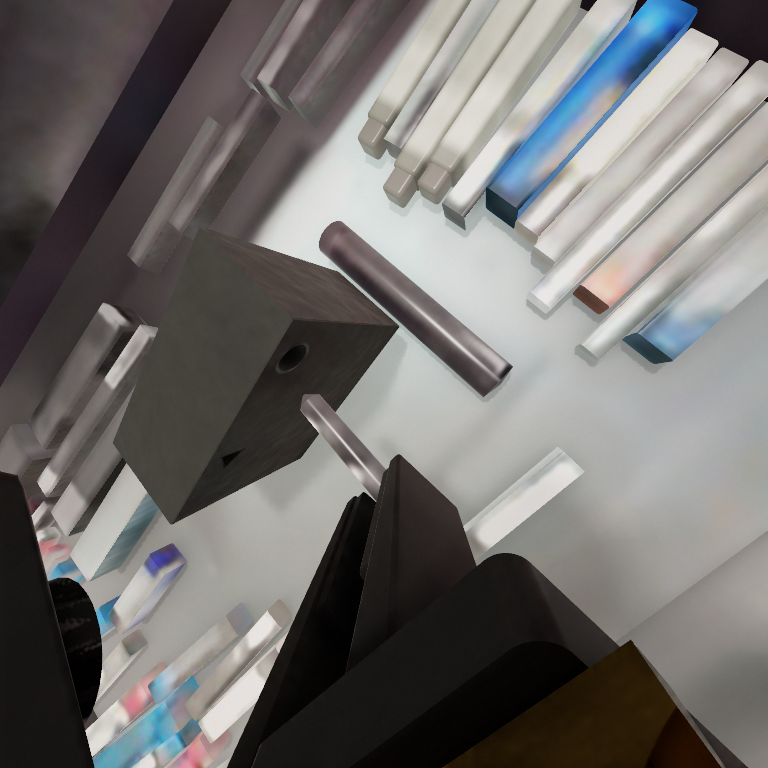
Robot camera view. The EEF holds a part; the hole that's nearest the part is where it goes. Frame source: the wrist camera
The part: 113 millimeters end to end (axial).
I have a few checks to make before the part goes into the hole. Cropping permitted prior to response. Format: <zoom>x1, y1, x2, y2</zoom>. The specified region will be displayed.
<zoom>220, 340, 360, 480</zoom>
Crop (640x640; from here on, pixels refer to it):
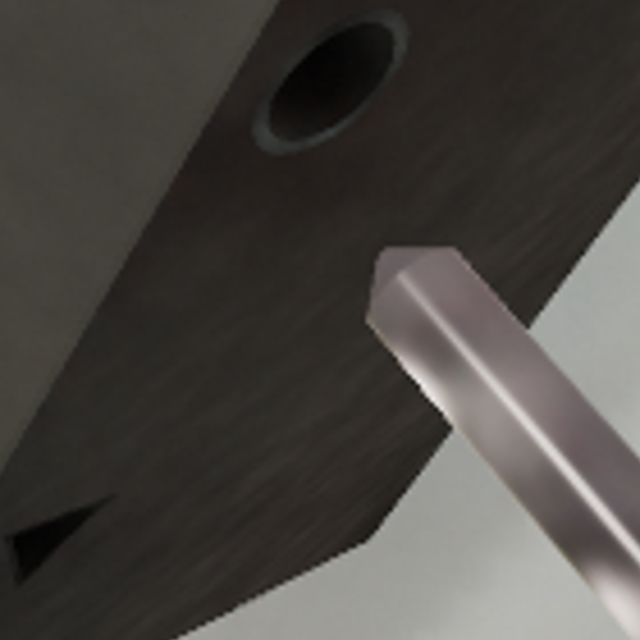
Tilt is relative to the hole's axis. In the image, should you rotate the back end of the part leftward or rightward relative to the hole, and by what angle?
Rightward, 2°
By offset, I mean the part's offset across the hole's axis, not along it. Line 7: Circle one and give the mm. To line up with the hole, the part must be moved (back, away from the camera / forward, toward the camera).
Forward, toward the camera, 1.9 mm
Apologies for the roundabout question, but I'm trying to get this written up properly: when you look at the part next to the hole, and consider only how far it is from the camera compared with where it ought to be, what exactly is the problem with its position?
It's too far from the camera
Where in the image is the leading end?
(383, 253)
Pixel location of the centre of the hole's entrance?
(333, 82)
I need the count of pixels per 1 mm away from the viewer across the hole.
6.5
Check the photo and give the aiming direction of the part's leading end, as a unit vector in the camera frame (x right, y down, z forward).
[-0.67, -0.70, 0.24]
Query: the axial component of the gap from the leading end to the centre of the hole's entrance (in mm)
11.6 mm
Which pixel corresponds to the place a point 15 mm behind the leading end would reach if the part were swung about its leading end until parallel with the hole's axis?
(523, 401)
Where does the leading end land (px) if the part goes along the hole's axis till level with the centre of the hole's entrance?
(281, 144)
